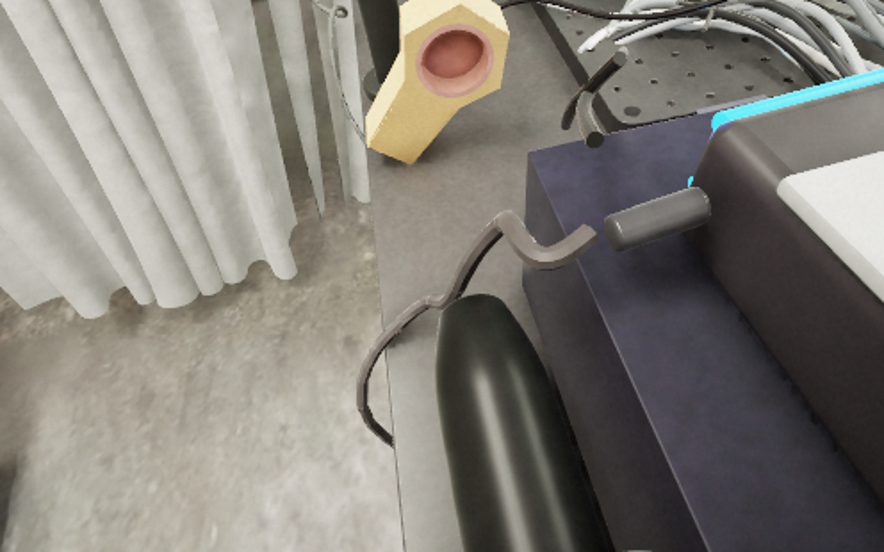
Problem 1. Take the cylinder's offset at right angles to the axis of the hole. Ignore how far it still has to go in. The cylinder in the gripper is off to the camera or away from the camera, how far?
Away from the camera, 3.3 mm.
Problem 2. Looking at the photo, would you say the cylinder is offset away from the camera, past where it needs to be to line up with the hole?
Yes
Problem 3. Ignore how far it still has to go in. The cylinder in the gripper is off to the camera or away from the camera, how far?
Away from the camera, 3.3 mm.
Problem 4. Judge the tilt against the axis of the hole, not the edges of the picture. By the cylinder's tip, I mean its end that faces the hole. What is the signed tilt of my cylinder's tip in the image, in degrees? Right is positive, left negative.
-4°
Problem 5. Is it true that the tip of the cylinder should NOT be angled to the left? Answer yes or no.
yes
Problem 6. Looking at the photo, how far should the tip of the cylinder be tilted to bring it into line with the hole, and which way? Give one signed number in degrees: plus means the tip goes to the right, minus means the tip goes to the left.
4°
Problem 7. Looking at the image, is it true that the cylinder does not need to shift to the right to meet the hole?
No
